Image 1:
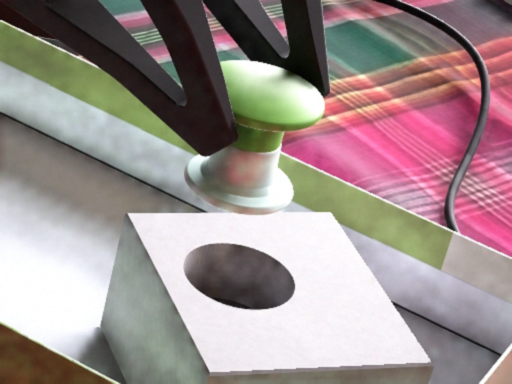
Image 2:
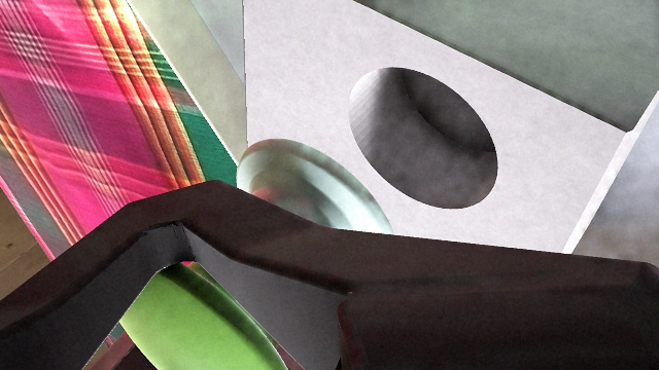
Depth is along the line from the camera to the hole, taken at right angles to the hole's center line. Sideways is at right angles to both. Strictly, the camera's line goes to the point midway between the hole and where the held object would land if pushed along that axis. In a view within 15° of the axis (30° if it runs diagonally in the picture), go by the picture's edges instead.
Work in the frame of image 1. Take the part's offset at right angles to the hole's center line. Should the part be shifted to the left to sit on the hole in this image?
No

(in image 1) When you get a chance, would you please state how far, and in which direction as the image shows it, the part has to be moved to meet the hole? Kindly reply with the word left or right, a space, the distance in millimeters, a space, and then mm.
right 6.8 mm

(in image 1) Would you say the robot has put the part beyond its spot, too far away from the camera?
No
